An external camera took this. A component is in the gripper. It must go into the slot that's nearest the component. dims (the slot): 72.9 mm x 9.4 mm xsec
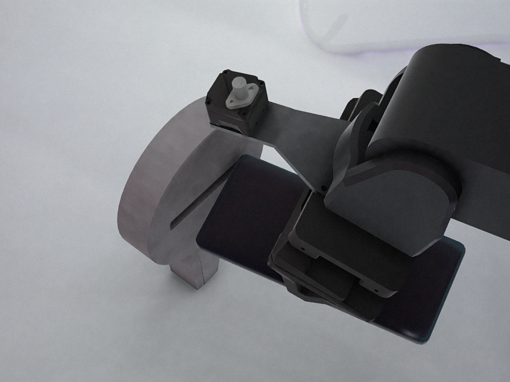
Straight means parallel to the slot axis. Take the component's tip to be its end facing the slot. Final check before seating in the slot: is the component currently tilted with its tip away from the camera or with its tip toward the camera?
It is tilted with its tip 10° toward the camera.

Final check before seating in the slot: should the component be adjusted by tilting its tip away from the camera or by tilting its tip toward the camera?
It should be adjusted by tilting its tip 10° away from the camera.

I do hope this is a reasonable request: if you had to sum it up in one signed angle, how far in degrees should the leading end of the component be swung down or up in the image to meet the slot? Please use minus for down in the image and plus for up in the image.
+12°

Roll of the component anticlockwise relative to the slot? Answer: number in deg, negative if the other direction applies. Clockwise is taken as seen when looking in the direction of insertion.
7

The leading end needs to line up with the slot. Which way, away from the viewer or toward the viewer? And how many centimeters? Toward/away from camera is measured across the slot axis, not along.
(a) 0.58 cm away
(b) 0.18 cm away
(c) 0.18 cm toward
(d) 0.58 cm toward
a
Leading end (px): [217, 198]
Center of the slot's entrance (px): [208, 191]
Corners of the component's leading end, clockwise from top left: [241, 152], [241, 159], [194, 244], [193, 239]
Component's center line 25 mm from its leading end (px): [254, 213]
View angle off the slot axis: 67°
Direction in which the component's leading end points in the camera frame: [-0.91, -0.38, 0.18]
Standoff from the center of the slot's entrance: 1.02 cm
